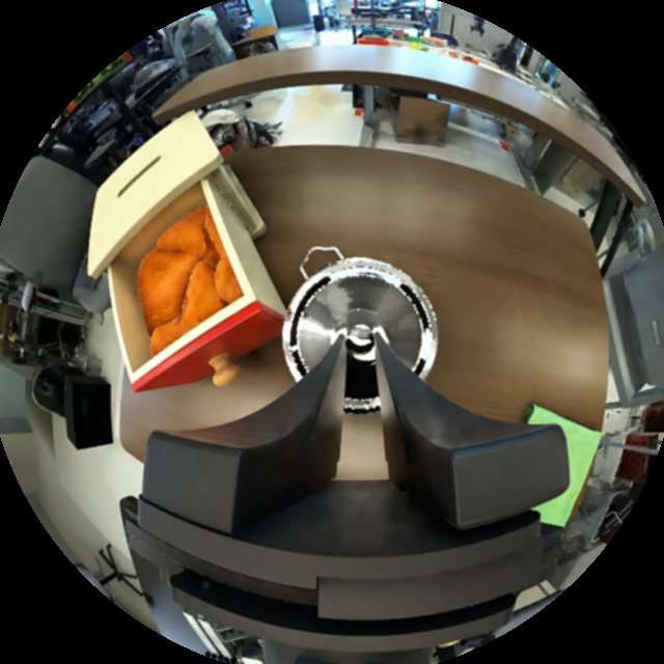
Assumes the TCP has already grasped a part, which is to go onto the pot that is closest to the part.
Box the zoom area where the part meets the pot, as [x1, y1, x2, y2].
[130, 170, 470, 510]
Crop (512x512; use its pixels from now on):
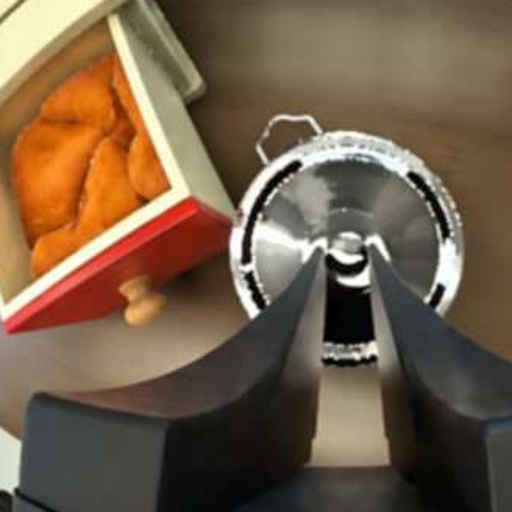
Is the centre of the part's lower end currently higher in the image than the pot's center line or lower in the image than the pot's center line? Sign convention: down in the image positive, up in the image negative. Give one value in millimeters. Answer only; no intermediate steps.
18
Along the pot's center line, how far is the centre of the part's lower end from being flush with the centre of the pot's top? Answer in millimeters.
Can't tell exactly when looking along the axis: roughly 19 to 37 mm. A side view would settle it.
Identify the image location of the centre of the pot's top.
(340, 223)
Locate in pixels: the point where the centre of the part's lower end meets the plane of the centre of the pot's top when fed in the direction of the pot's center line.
(345, 260)
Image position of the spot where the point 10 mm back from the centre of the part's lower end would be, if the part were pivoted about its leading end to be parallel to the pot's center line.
(347, 249)
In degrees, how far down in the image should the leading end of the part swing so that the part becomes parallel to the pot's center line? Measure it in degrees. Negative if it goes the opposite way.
12.9
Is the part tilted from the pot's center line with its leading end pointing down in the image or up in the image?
Up
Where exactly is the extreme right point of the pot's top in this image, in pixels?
(441, 222)
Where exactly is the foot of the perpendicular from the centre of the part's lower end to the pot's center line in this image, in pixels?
(341, 211)
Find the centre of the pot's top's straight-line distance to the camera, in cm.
17.6 cm
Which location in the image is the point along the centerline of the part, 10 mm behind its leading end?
(346, 255)
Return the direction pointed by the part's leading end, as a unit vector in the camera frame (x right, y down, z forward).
[0.13, -0.05, 0.99]
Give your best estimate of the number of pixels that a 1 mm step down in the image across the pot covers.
2.0
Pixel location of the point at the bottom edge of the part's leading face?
(347, 350)
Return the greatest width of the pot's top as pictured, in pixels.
201 px
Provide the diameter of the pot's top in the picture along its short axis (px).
196 px
